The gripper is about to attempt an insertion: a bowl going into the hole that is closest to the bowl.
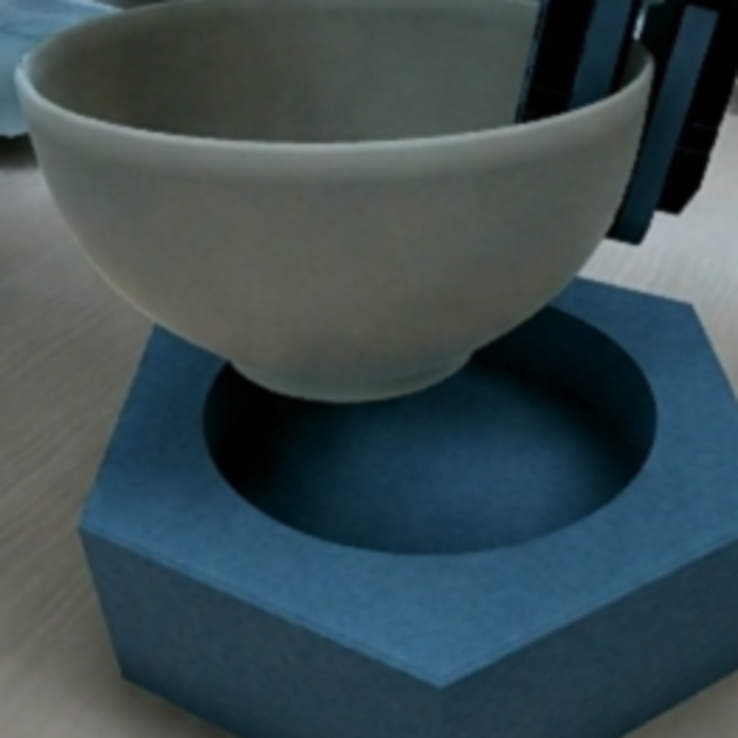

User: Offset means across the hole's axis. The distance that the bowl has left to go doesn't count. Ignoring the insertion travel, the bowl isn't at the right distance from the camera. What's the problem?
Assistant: It's too far from the camera.

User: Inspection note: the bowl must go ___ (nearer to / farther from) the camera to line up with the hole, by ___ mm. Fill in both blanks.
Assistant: Nearer to, 14.4 mm

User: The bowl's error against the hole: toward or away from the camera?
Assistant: Away

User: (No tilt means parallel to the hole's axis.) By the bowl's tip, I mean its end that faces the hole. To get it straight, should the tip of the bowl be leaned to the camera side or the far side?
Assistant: Lean it 3° to the far side.

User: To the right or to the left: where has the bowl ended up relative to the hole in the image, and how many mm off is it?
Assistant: To the left, 14.0 mm

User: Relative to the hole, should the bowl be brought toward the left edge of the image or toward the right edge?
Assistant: It should be brought toward the right edge.

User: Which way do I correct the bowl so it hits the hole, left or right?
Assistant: right
